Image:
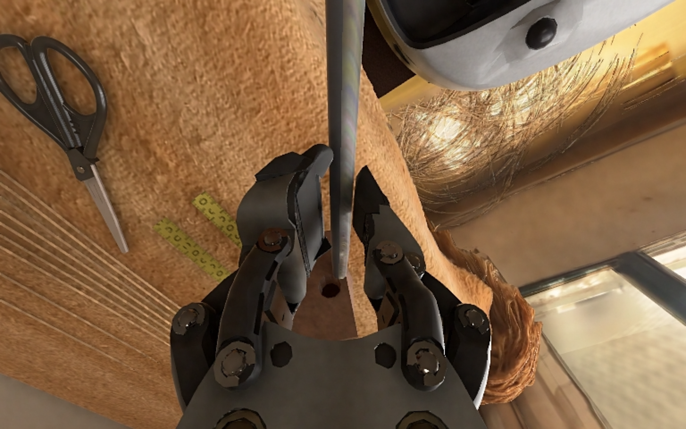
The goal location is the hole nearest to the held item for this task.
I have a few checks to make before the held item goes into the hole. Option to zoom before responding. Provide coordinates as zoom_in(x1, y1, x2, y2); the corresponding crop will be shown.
zoom_in(290, 230, 390, 330)
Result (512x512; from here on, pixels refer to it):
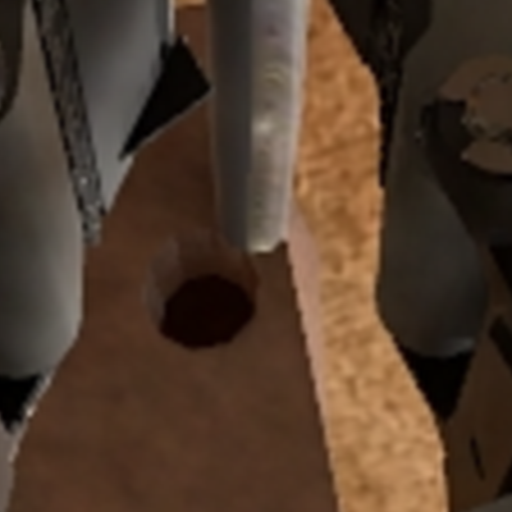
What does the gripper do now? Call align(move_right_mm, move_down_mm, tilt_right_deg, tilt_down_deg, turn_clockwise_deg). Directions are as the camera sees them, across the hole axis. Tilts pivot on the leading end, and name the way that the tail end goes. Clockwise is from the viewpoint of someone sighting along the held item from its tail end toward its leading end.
align(-7.3, 8.5, -1, 19, 0)
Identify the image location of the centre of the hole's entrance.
(200, 288)
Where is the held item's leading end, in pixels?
(253, 221)
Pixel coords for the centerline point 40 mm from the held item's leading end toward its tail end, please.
(257, 42)
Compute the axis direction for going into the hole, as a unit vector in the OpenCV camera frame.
[-0.01, 0.43, 0.90]
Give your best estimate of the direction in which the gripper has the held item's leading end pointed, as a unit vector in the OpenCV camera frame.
[-0.02, 0.70, 0.72]
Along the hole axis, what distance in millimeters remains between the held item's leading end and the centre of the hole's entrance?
Hard to tell from nearly end-on: about 0 to 9 mm. A look from the side would help.
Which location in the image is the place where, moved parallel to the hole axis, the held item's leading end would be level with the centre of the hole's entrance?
(253, 227)
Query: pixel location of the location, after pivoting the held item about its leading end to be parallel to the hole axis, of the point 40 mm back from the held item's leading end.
(252, 143)
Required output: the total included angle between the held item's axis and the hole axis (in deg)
19°
